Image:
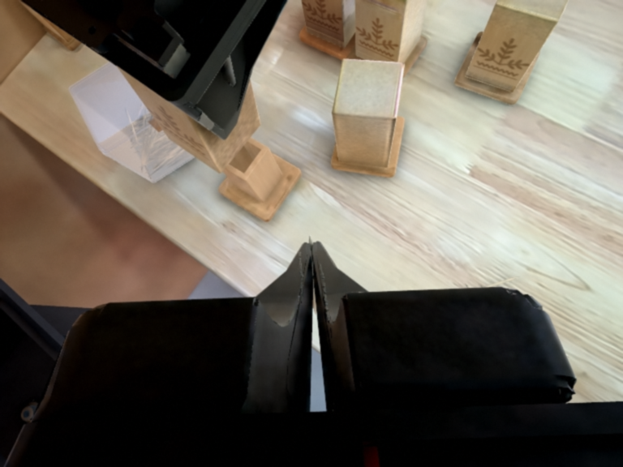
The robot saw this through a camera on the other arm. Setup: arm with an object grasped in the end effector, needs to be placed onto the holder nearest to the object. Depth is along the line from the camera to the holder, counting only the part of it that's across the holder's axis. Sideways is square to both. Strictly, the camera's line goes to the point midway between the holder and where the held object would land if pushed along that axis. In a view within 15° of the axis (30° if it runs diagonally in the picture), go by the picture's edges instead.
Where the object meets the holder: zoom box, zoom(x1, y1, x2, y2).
zoom(130, 60, 300, 230)
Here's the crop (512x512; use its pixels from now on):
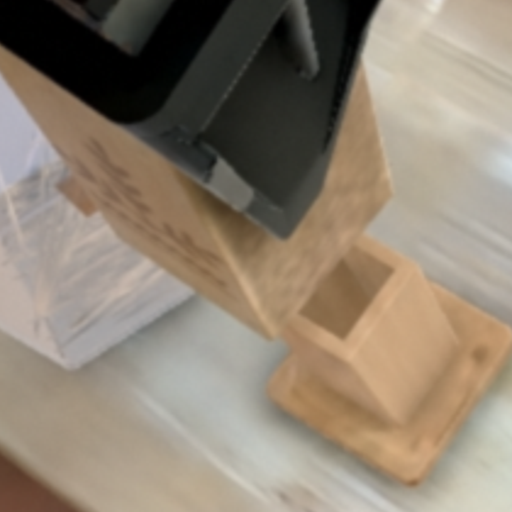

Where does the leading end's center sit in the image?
(256, 214)

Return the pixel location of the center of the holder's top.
(333, 283)

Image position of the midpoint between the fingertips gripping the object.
(223, 104)

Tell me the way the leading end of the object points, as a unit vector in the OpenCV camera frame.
[-0.01, 0.25, 0.97]

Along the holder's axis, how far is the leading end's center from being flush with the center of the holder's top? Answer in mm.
41.2 mm

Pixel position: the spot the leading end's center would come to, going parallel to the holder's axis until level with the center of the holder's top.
(319, 298)

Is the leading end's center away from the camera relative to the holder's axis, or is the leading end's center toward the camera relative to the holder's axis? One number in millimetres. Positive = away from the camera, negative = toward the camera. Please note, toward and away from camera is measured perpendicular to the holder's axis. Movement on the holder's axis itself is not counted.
-1.1

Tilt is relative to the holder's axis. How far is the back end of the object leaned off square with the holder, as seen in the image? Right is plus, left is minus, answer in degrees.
6.8°

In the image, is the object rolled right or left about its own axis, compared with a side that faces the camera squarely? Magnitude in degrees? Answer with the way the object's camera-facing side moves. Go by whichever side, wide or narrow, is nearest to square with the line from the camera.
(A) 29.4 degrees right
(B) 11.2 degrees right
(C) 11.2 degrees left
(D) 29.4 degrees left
A
